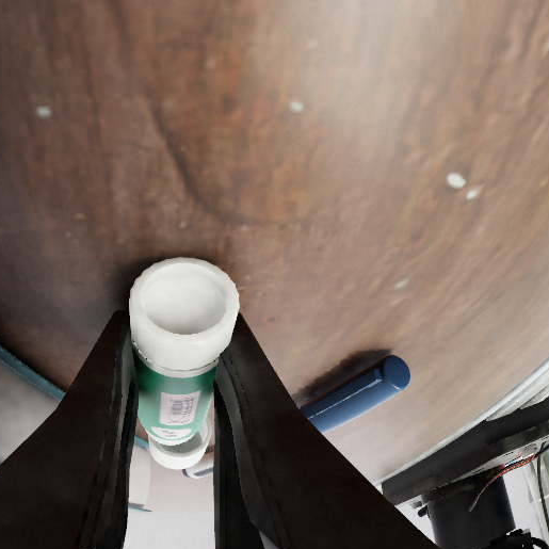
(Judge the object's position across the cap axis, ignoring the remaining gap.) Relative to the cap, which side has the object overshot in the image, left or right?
Left
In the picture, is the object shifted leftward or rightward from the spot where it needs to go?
It's shifted leftward.
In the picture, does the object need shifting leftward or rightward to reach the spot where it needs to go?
It needs shifting rightward.
